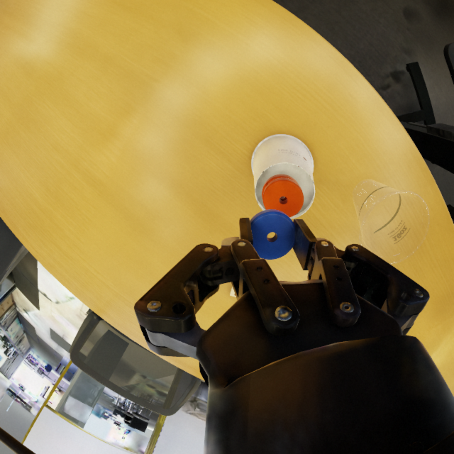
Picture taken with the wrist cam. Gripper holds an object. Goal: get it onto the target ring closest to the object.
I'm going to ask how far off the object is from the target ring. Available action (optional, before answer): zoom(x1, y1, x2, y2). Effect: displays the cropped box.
zoom(220, 160, 330, 270)
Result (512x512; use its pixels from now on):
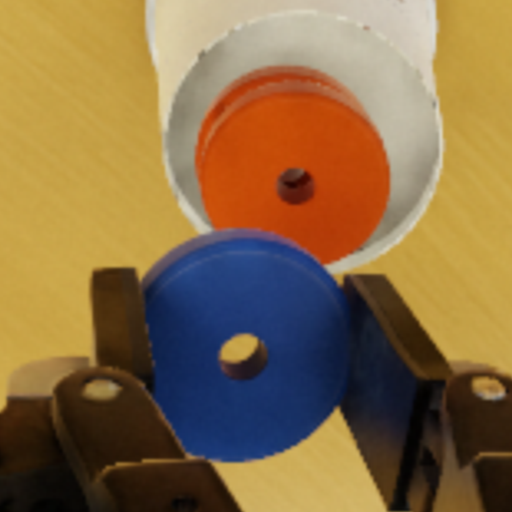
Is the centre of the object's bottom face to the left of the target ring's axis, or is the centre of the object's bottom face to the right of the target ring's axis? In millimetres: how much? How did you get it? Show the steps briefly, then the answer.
Leading end at [233, 336], target ring at [295, 187]
Gap along the axis ≈ 40.3 mm
Pushed straight on, it lands at [240, 232]
Its miss has a component of 54.1 px to the left
Scale that way ≈ 5.11 px/mm
Offset = 54.1 / 5.11 = 10.6 mm
Answer: 10.6 mm left
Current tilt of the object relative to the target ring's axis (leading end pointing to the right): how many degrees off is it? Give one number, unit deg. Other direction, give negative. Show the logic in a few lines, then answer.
Leading end at [233, 336]
10 mm back along its center line: [243, 358]
If it were straight, that would be at [230, 369]
The difference has a component of 13.0 px to the right
At about 6.4 px/mm, that's 13.0 / 6.4 = 2.0 mm
Its tail end leans asin(2.0 / 10) = 12° that way, so its leading end points to the left
Answer: -12
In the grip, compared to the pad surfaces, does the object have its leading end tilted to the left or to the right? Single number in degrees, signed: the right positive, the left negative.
0
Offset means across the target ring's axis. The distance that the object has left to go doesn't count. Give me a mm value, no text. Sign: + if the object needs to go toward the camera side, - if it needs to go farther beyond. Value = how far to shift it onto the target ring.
9.9
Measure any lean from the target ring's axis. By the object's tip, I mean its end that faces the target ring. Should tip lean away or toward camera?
toward
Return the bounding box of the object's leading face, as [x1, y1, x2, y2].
[120, 226, 343, 439]
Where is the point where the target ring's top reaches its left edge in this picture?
[199, 185]
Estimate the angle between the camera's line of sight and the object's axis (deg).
22
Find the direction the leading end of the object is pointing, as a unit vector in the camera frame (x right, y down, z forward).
[0.01, -0.31, 0.95]
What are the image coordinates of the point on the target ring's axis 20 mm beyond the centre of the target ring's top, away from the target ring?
[297, 230]
